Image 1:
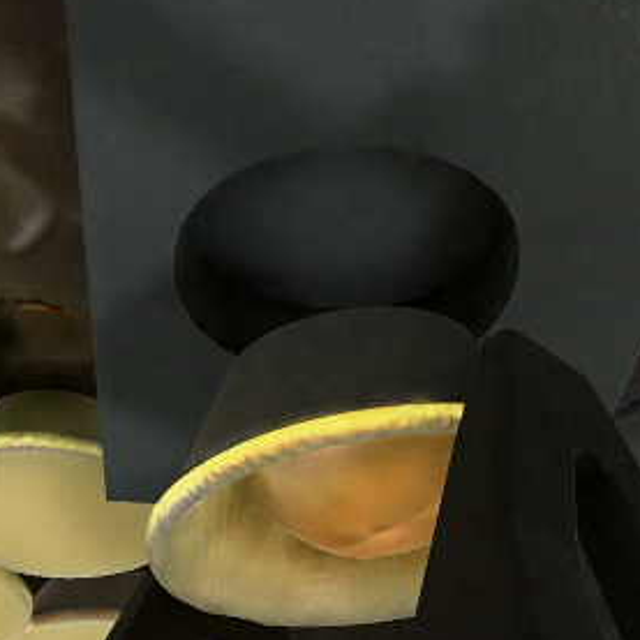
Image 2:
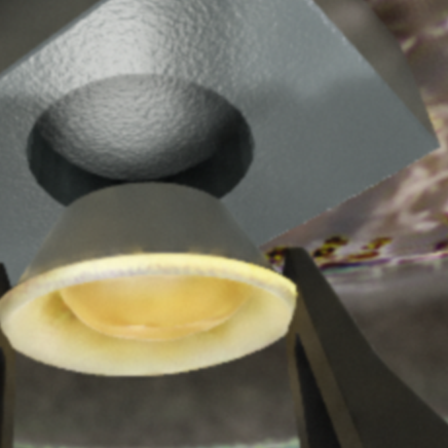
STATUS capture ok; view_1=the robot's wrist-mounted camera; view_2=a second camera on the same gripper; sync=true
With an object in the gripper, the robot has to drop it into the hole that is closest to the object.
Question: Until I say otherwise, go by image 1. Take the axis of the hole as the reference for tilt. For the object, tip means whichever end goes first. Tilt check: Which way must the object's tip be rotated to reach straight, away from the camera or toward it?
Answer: The tip must be rotated 6° away from the camera.

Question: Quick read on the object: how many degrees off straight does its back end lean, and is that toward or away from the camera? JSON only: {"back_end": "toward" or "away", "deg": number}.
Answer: {"back_end": "away", "deg": 6}

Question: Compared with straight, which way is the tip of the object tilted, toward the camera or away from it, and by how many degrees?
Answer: Toward the camera, 6°

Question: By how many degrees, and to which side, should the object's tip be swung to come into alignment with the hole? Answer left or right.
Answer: 7 degrees, right

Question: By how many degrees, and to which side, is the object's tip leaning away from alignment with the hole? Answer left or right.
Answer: 7 degrees, left

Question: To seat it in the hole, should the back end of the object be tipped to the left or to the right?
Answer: left
